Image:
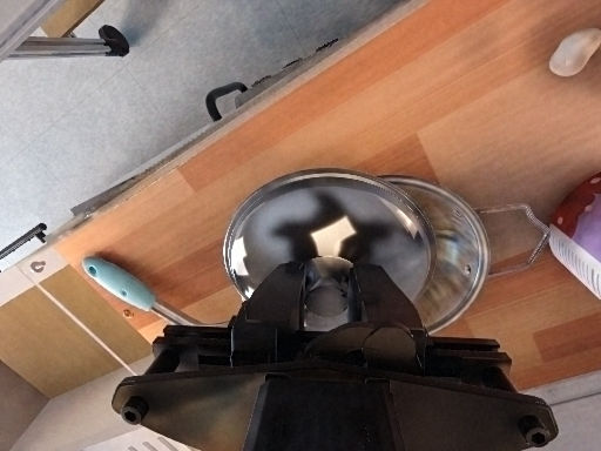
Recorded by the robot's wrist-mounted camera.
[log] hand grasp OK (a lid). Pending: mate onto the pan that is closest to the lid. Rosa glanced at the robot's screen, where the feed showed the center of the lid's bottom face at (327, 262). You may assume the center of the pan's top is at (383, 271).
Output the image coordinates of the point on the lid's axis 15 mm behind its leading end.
(327, 286)

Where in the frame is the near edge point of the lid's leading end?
(312, 167)

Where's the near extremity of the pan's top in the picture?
(378, 175)

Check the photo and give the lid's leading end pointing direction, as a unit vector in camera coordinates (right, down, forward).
[0.07, -0.56, 0.82]

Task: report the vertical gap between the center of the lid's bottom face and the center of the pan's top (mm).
14 mm

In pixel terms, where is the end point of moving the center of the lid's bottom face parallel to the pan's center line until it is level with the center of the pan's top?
(328, 246)

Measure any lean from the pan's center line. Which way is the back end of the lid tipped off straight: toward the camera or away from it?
The back end is tipped away from the camera.

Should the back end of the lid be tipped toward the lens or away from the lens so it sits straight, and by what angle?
Toward the lens, 7°

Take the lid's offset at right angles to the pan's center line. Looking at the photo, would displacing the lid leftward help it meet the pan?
No

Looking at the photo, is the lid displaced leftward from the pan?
Yes

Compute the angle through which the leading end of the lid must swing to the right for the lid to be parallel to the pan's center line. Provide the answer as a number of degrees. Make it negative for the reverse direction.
0

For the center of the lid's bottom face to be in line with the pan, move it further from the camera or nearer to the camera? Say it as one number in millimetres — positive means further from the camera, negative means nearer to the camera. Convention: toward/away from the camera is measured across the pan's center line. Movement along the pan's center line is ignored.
17

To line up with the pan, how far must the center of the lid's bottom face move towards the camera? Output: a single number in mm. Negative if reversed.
-17
